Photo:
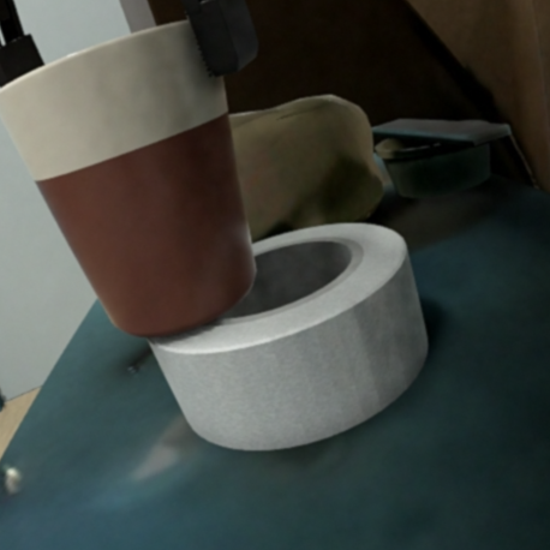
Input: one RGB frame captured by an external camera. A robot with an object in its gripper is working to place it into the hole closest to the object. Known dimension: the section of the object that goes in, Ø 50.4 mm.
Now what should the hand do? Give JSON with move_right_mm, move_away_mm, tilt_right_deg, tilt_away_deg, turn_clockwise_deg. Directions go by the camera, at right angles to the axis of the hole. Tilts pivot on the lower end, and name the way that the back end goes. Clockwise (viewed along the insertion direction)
{"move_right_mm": 26.7, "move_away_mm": 1.4, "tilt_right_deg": -3, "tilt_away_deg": 4, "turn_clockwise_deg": 0}
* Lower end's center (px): (185, 299)
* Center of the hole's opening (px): (270, 275)
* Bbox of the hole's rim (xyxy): [192, 241, 351, 319]
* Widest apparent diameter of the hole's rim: 169 px
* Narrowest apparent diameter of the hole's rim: 57 px
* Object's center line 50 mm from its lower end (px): (129, 140)
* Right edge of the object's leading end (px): (254, 275)
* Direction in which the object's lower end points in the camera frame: [0.25, 0.84, 0.48]
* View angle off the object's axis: 68°
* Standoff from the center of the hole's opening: 3 mm
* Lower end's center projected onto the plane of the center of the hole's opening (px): (189, 309)
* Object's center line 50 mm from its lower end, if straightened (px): (122, 143)
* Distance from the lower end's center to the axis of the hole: 27 mm
